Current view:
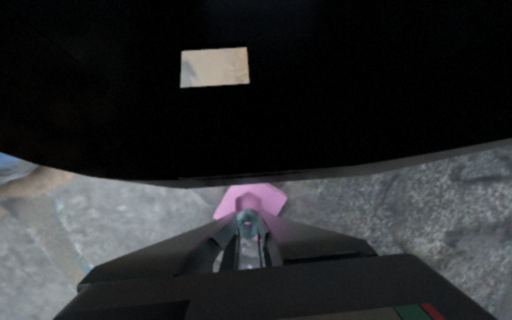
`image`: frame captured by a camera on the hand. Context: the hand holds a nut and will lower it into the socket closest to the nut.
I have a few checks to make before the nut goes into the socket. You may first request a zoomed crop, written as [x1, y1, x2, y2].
[200, 160, 300, 260]
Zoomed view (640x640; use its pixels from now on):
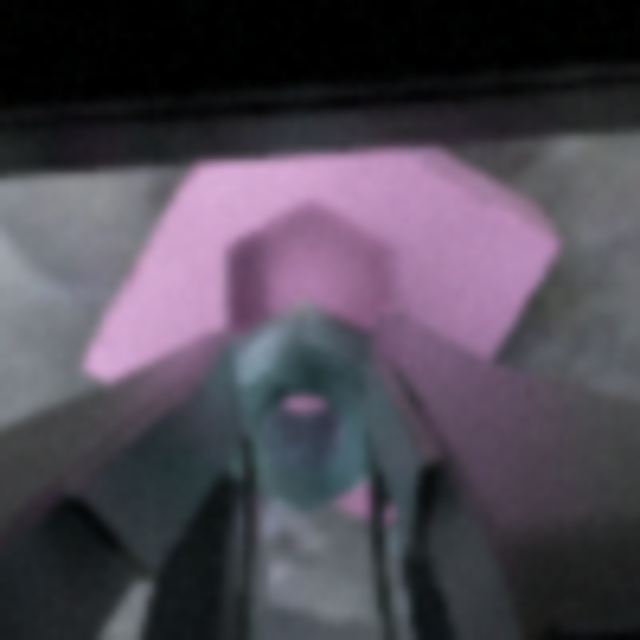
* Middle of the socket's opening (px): (308, 294)
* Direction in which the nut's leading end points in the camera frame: [-0.03, -0.16, 0.99]

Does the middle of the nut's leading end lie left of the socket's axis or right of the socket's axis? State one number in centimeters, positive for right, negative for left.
-0.01
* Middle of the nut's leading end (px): (305, 376)
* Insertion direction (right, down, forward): [-0.04, -0.12, 0.99]
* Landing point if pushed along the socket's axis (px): (306, 320)

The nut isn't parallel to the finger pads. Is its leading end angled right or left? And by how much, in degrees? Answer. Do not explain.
Right, 1°
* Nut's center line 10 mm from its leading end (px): (303, 428)

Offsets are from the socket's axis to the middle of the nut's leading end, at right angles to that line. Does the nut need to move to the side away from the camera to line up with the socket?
No

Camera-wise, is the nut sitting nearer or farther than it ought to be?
farther
